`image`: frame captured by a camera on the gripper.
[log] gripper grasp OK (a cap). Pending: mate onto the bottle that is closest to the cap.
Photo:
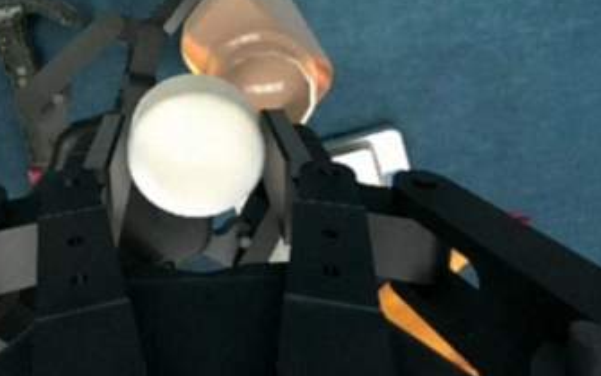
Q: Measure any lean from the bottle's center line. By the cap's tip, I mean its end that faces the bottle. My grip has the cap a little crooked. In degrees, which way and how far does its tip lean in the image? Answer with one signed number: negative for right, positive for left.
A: 3°
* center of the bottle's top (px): (264,97)
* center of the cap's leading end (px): (195,132)
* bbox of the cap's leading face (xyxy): [130, 72, 258, 188]
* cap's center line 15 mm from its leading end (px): (196,158)
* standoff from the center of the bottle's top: 20 mm
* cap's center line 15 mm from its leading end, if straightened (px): (193,158)
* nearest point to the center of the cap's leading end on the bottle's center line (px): (271,124)
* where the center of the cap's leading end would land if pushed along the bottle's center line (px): (196,105)
